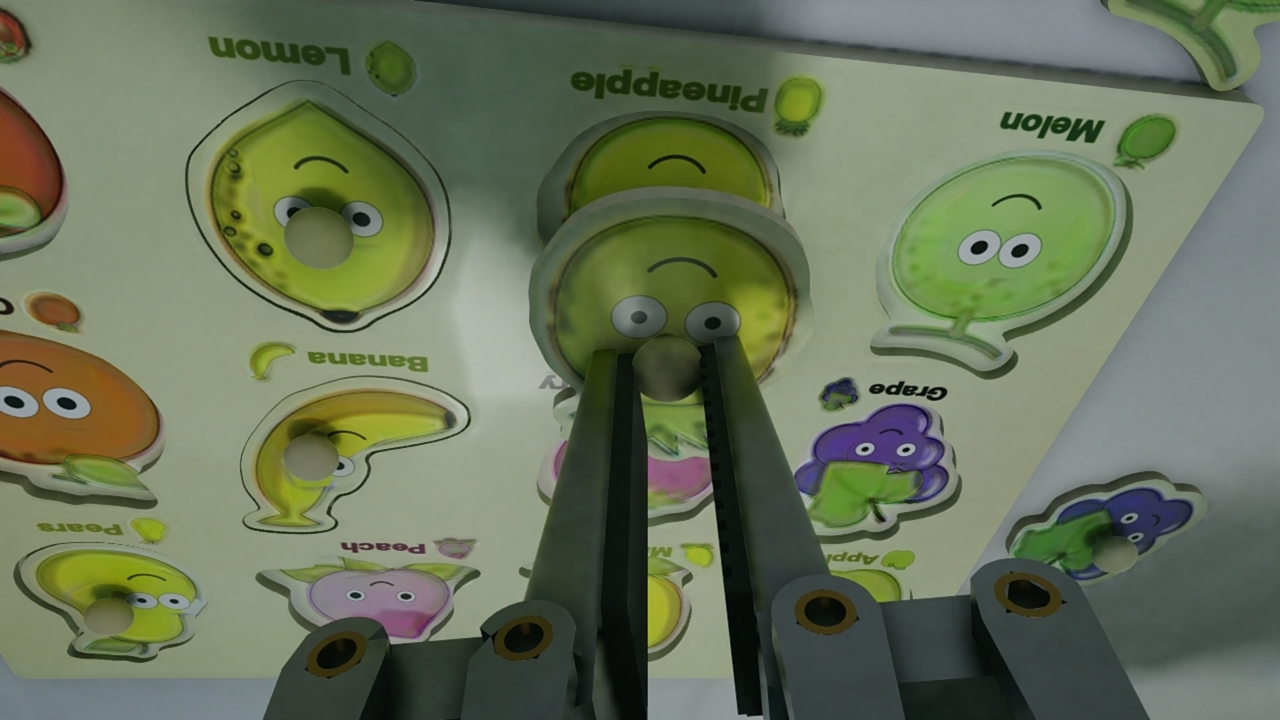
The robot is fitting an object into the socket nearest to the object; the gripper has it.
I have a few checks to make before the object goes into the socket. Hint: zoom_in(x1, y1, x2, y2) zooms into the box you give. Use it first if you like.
zoom_in(390, 0, 1070, 680)
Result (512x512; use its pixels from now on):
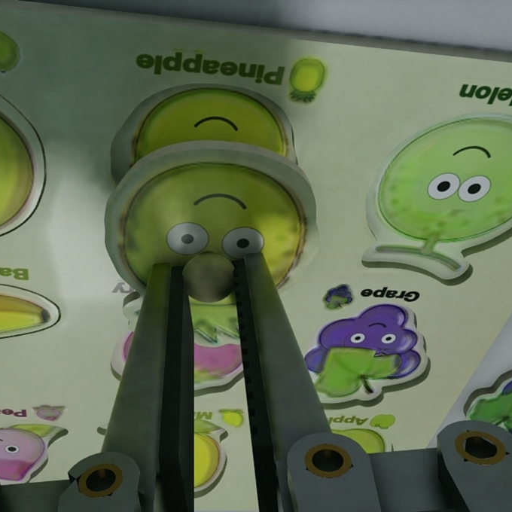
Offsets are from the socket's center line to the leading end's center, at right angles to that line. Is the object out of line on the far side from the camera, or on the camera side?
On the camera side, 2.3 mm.
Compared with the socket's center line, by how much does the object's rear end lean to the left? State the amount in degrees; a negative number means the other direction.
3
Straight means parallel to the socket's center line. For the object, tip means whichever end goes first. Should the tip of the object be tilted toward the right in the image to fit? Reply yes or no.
no
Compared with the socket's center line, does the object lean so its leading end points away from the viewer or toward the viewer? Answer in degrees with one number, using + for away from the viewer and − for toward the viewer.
-1
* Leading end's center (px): [209, 253]
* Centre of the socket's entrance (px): [201, 191]
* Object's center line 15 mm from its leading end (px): [212, 297]
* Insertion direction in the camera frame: [-0.06, -0.66, 0.75]
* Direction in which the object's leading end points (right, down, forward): [-0.01, -0.68, 0.73]
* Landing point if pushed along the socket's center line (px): [201, 184]
